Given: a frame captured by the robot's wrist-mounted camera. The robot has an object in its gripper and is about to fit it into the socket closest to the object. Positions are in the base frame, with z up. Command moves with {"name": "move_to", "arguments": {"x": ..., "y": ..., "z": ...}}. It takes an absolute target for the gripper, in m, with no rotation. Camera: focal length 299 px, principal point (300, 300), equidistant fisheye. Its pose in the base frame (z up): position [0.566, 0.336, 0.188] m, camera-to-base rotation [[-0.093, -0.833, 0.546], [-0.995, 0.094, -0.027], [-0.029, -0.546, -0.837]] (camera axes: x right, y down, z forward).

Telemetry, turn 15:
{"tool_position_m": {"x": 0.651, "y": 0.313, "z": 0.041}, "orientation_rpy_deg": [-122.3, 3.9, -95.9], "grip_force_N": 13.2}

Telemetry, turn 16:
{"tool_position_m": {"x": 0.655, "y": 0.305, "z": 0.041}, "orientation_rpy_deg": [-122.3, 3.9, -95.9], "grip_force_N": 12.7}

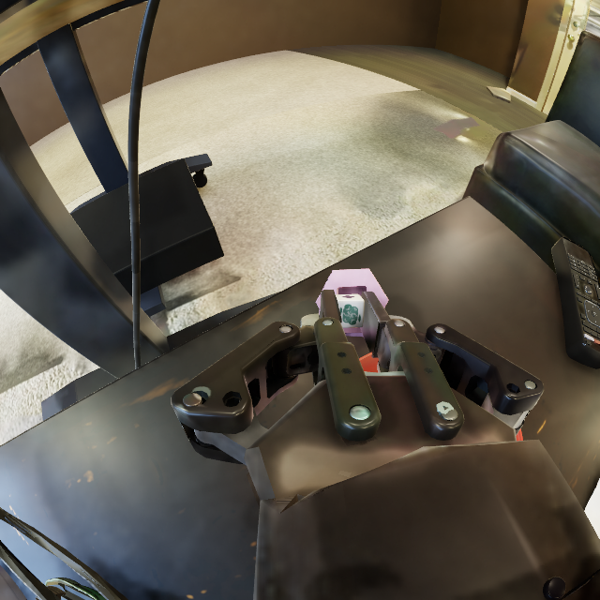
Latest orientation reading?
[-122.3, 3.9, -95.9]

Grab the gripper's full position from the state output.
{"x": 0.655, "y": 0.305, "z": 0.041}

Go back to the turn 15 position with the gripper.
{"name": "move_to", "arguments": {"x": 0.651, "y": 0.313, "z": 0.041}}

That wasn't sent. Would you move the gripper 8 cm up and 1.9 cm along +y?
{"name": "move_to", "arguments": {"x": 0.655, "y": 0.324, "z": 0.121}}
